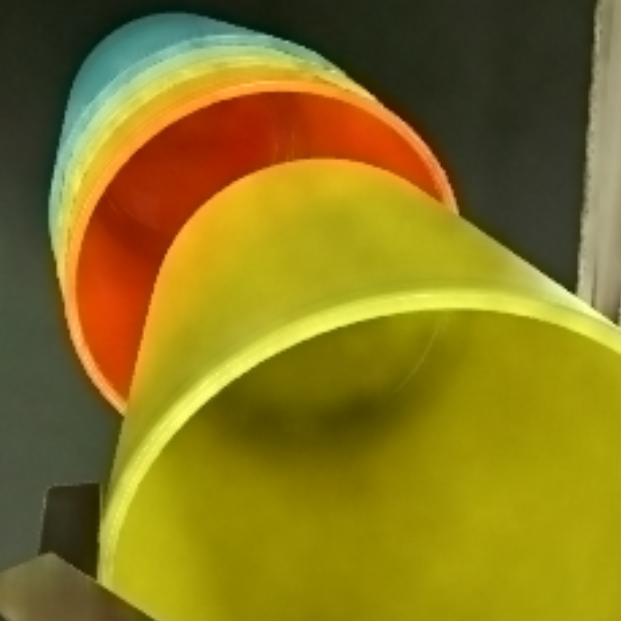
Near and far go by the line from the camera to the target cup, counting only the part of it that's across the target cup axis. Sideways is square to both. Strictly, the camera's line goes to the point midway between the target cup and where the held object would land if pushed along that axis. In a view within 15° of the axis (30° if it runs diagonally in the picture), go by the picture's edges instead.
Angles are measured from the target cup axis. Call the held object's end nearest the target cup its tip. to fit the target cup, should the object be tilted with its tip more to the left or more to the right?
left

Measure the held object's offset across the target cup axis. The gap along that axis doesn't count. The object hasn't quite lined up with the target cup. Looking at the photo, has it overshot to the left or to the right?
It has overshot to the right.

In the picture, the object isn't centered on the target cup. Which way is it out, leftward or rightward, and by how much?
Rightward, 4 mm
